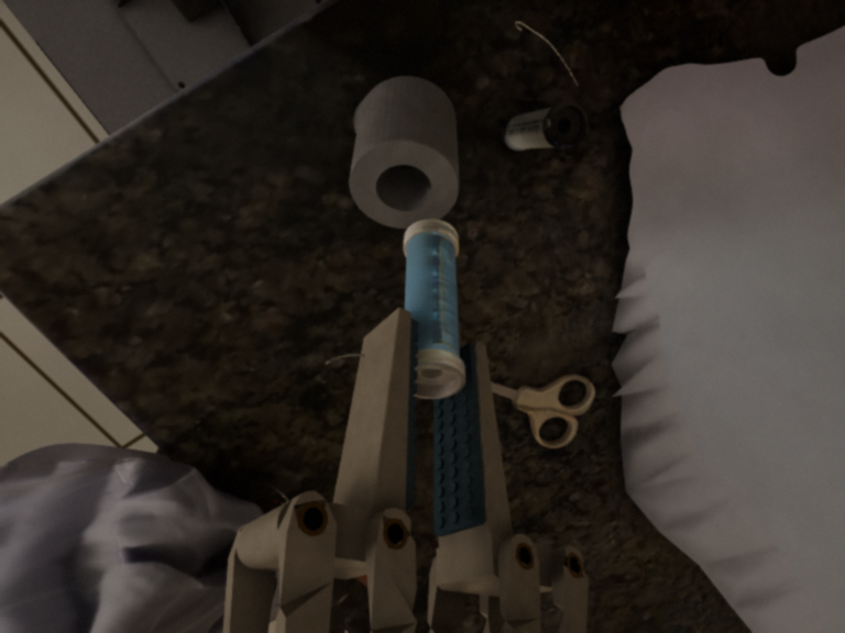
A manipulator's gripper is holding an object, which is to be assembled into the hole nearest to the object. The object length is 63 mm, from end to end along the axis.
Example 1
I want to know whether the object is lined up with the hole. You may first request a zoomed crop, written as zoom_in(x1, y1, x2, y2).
zoom_in(260, 60, 650, 450)
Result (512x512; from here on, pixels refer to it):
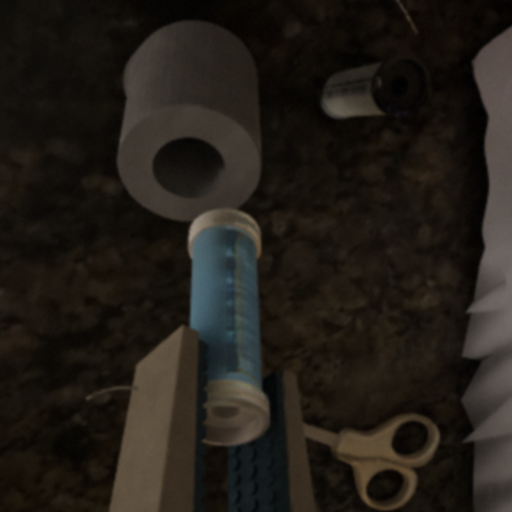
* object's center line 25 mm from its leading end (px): x=225, y=303
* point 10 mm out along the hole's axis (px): x=188, y=190
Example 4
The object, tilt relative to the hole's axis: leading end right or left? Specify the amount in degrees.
0°
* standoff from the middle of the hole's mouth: 30.8 mm
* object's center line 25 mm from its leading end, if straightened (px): x=224, y=303
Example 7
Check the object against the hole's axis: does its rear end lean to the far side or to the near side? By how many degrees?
0°
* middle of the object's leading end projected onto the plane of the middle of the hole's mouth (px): x=225, y=164
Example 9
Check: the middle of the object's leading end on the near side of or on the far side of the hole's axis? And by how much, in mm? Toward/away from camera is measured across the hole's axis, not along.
2.2 mm to the near side
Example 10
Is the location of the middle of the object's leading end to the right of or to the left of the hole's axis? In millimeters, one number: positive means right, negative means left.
+11.1
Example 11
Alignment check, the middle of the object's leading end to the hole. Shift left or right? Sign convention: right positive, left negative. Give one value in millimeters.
-11.1
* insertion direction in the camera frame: [0.01, -0.80, 0.60]
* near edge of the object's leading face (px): x=226, y=207
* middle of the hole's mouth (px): x=189, y=169
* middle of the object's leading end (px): x=225, y=234
